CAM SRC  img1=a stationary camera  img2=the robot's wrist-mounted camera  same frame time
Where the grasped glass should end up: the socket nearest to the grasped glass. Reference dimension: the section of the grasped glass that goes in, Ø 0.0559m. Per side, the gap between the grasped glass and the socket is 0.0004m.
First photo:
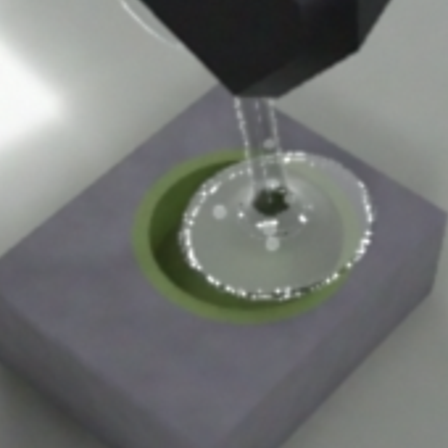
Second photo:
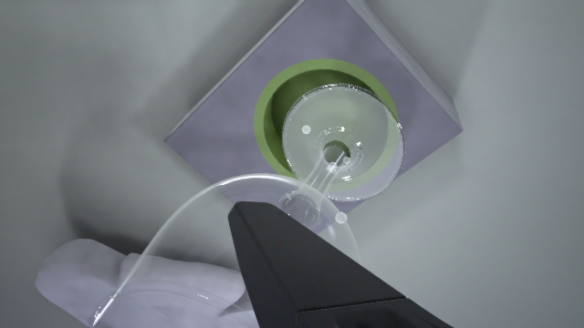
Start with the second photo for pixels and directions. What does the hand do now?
Tilt the grasped glass's back end 9° right and 3° to the far side, pivoting on its leading end. Shift the grasped glass 9.0 mm left and 2.8 mm to the near side. Then guide it straight in.
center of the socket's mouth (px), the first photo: (246, 231)
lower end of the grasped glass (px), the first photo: (277, 228)
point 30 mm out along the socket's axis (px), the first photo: (248, 159)
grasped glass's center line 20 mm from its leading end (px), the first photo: (268, 177)
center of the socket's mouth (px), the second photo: (324, 129)
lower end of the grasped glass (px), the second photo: (342, 144)
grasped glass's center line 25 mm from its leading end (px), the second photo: (328, 166)
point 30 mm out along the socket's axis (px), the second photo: (317, 160)
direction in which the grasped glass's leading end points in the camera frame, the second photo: [0.31, -0.38, 0.87]
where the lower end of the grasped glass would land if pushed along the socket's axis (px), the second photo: (343, 139)
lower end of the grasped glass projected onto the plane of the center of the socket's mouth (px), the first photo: (276, 240)

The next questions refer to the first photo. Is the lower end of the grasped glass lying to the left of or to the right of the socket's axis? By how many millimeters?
right, 8.9 mm

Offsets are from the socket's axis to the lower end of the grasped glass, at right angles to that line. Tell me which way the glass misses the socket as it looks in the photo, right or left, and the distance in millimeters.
Right, 8.9 millimeters

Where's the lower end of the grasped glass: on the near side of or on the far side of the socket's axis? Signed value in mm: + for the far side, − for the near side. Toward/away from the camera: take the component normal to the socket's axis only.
-3.1

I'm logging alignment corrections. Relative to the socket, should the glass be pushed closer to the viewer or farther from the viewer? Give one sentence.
It should be pushed farther from the viewer.
